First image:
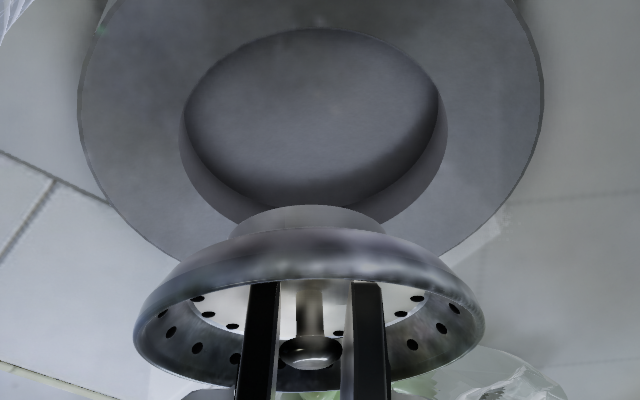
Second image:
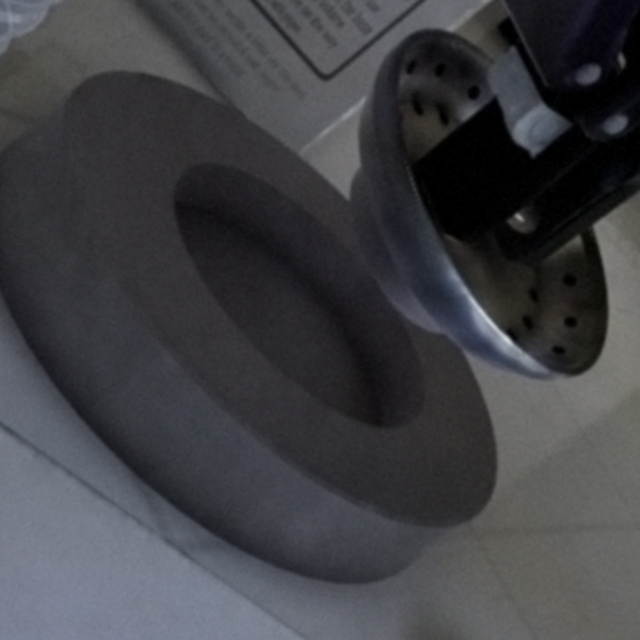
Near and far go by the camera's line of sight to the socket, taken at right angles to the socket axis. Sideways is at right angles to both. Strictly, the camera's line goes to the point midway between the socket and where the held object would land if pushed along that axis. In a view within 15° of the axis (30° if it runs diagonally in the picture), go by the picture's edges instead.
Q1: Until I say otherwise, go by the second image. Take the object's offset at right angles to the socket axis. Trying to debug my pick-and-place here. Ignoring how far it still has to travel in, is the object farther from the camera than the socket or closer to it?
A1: Closer

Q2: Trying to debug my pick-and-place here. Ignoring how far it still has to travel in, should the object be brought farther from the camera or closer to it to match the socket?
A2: Farther

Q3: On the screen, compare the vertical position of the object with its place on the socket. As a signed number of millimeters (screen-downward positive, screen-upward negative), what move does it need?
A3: -5.4 mm

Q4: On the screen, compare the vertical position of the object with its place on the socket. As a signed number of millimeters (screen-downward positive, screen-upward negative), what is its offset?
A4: +5.4 mm

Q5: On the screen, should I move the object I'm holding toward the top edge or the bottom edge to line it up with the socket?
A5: top

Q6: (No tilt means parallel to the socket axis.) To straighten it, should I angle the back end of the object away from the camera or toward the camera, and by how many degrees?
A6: Away from the camera, 9 degrees

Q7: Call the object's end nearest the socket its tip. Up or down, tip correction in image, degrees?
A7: Down 13°

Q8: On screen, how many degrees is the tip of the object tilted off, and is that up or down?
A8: 13°, up
